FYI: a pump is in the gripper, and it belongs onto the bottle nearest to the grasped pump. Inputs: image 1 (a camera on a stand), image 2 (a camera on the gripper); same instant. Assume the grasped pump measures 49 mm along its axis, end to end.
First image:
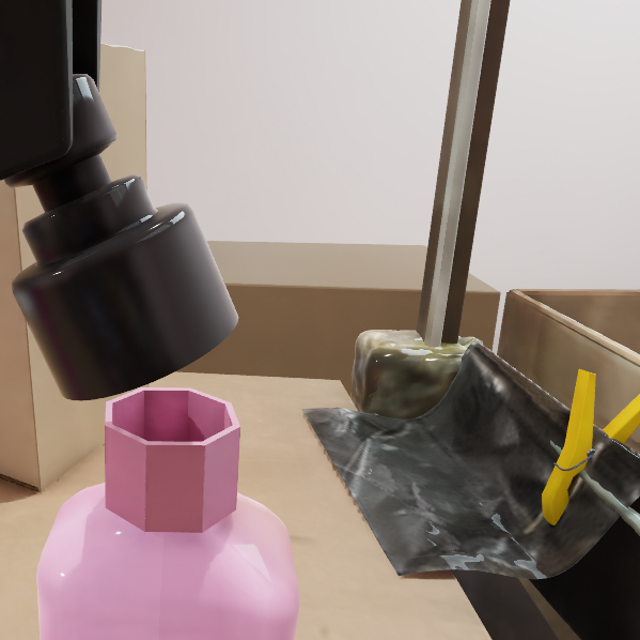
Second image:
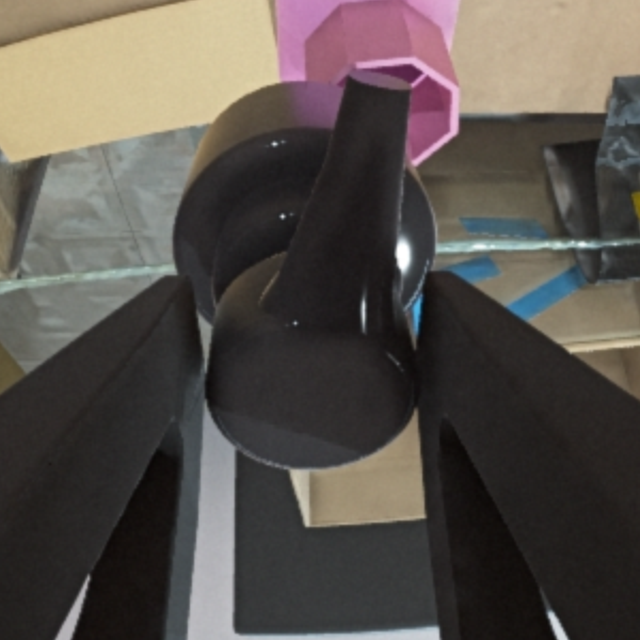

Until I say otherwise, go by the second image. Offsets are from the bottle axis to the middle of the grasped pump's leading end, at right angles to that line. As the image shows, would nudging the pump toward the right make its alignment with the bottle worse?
No
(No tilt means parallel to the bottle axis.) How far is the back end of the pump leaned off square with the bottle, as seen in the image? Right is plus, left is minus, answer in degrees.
3°
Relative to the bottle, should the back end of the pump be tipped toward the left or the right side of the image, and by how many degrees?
Toward the left side, 3 degrees
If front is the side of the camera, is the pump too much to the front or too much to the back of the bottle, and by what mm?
Too much to the front, 5 mm.
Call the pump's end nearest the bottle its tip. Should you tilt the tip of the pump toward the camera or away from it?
toward
